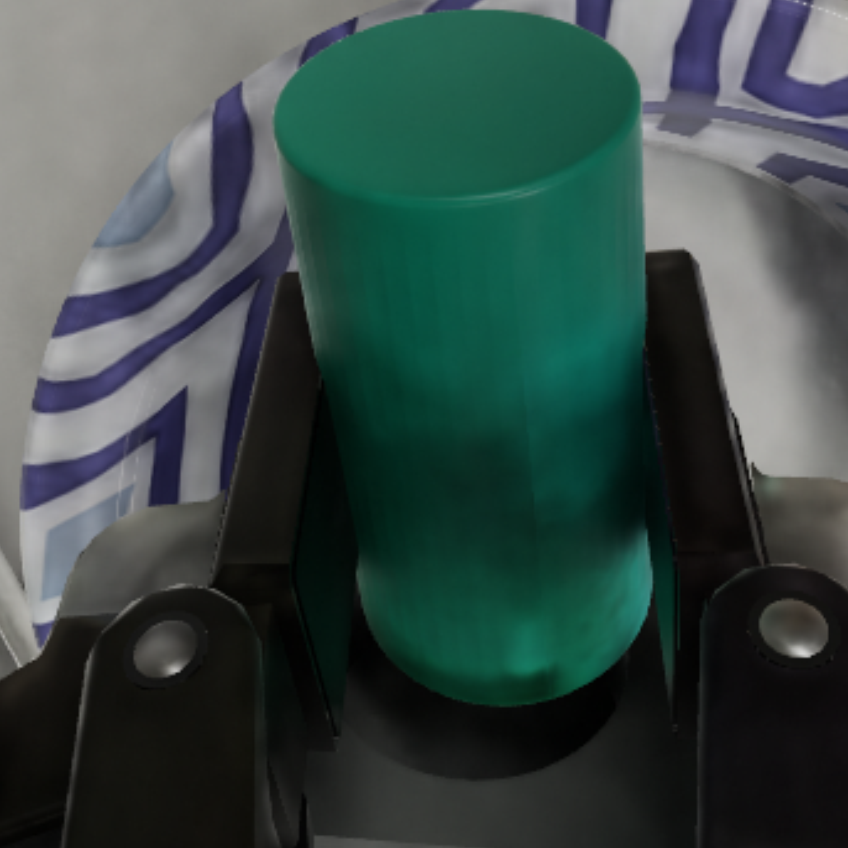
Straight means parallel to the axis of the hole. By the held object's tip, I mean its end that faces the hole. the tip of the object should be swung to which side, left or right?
left
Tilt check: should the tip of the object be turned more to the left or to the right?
left
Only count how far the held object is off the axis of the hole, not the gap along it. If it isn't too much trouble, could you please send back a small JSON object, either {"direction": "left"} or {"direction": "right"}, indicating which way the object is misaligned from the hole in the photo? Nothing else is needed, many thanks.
{"direction": "right"}
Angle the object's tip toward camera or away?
toward
